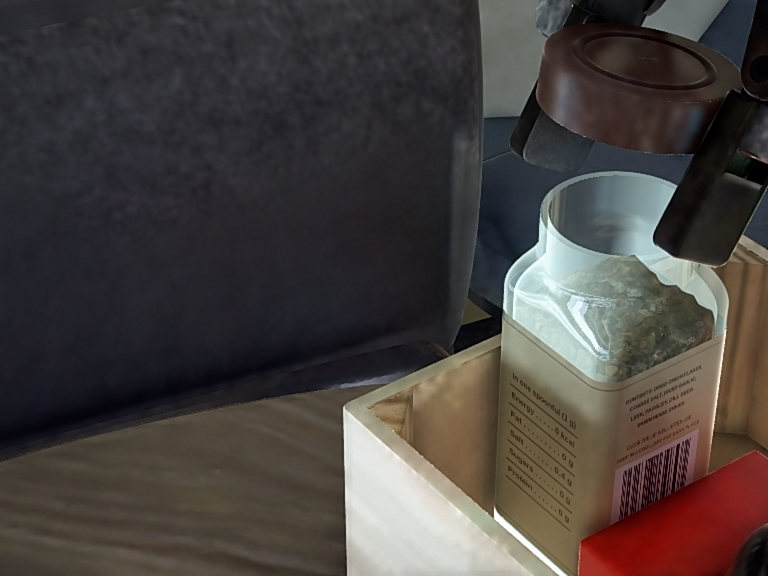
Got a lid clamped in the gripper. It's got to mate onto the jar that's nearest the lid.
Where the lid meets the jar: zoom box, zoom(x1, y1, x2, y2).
zoom(428, 0, 768, 340)
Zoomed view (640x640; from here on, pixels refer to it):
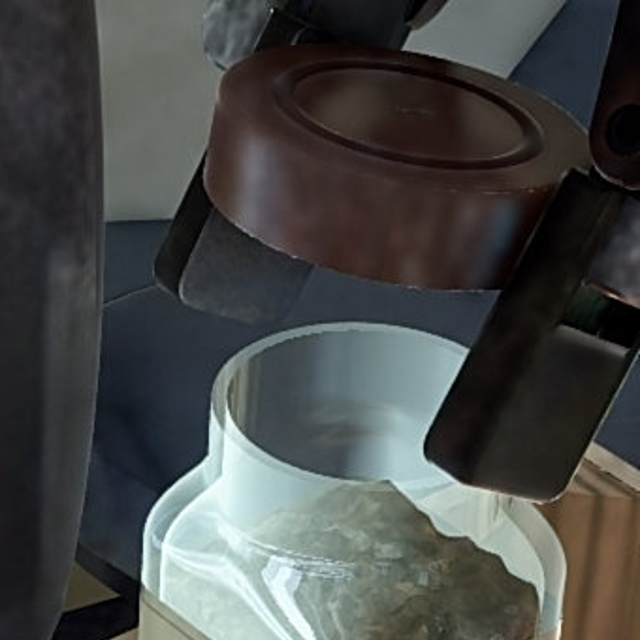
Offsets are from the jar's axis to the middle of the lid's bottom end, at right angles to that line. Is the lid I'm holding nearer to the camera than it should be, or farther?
It's nearer than it should be.
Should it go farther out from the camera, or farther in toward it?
Farther out from the camera, 5.6 mm.
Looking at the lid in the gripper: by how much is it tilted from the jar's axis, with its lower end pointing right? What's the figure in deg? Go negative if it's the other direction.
-7
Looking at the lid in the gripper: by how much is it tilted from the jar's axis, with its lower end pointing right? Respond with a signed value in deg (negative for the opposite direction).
-7
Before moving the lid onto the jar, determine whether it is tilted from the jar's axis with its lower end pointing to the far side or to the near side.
Near side
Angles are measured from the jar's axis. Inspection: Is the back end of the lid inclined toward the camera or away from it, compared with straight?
The back end is inclined 8° away from the camera.
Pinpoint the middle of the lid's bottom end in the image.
(387, 210)
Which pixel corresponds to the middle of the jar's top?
(366, 403)
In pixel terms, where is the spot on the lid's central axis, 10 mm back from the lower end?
(404, 131)
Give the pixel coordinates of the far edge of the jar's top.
(373, 322)
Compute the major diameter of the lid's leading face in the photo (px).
377
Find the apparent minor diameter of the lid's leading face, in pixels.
139
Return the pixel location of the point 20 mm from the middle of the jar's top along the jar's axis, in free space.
(378, 264)
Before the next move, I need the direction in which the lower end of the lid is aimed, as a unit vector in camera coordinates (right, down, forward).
[-0.14, 0.87, 0.48]
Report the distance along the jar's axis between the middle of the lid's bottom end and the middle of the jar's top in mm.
30.8 mm
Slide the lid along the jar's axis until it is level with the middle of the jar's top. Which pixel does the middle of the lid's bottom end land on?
(368, 428)
